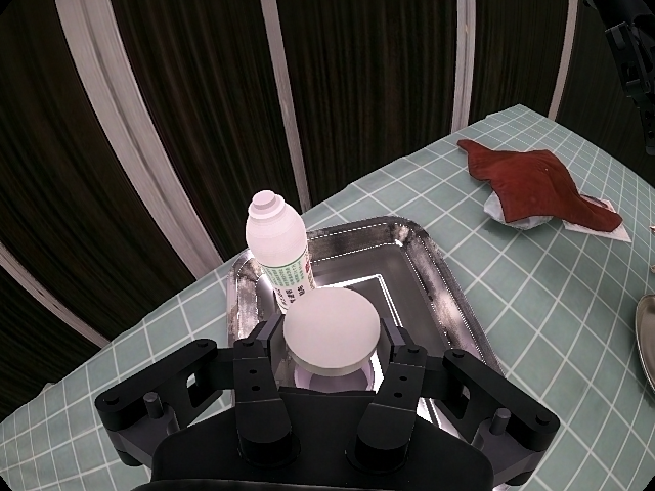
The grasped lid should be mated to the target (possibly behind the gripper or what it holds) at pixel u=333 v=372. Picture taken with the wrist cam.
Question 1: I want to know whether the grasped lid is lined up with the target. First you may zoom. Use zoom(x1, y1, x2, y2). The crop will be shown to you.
zoom(190, 210, 430, 450)
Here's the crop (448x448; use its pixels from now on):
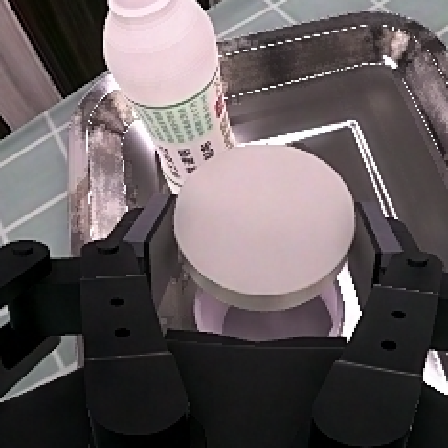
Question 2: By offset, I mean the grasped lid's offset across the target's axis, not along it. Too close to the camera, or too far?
Too far.
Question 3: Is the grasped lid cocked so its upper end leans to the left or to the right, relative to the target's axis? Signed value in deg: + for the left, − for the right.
-8
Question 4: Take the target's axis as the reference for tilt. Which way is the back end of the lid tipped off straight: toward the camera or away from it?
The back end is tipped away from the camera.
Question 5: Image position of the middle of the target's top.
(268, 303)
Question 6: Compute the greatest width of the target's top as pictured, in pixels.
149 px
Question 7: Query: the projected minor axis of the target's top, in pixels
138 px
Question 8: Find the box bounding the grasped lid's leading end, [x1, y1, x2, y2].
[177, 164, 350, 311]
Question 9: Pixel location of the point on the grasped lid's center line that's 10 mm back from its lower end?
(264, 214)
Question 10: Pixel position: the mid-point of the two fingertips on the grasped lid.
(264, 233)
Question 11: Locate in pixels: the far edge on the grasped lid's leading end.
(244, 166)
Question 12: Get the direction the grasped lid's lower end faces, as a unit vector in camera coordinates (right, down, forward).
[0.00, 0.75, 0.66]
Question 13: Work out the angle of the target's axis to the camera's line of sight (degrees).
15 deg
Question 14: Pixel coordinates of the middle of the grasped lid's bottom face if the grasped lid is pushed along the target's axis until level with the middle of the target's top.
(266, 242)
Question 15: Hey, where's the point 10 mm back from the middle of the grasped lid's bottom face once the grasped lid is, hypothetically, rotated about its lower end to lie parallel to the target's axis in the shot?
(261, 218)
